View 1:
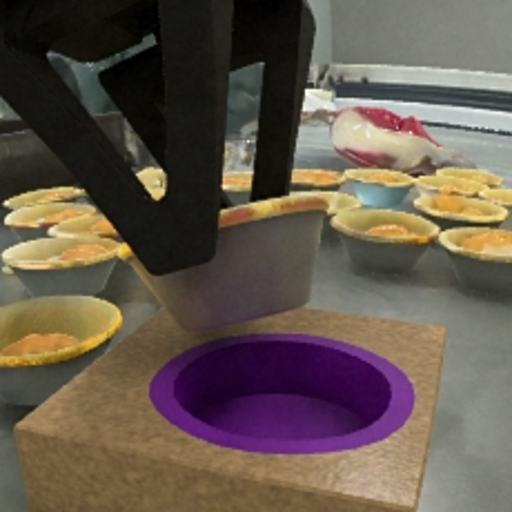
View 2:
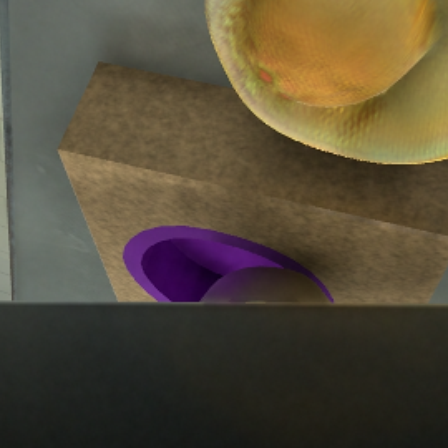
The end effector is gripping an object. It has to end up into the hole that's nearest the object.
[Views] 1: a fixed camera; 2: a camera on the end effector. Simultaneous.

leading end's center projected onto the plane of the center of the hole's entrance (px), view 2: [273, 278]
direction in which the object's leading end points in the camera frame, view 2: [0.03, -0.71, 0.70]
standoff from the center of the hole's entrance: 9.1 mm
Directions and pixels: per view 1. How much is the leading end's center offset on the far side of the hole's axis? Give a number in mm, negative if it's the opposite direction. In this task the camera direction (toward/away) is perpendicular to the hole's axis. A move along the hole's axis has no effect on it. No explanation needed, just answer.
15.7
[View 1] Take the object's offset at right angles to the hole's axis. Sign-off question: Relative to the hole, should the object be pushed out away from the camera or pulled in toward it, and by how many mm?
In toward the camera, 15.7 mm
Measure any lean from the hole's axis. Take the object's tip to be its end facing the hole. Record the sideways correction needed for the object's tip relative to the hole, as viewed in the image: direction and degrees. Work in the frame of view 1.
Left, 14°
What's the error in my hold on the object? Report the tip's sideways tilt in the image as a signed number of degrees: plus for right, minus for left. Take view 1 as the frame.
14°
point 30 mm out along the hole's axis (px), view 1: [284, 254]
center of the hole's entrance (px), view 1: [282, 384]
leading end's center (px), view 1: [247, 320]
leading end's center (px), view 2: [263, 310]
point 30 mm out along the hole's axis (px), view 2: [193, 392]
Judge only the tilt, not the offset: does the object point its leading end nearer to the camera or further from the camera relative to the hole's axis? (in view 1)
nearer
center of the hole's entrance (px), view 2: [226, 289]
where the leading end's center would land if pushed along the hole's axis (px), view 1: [247, 354]
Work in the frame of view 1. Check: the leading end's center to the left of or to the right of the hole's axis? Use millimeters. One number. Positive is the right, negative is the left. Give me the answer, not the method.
-8.4
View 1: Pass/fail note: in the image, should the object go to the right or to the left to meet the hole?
To the right
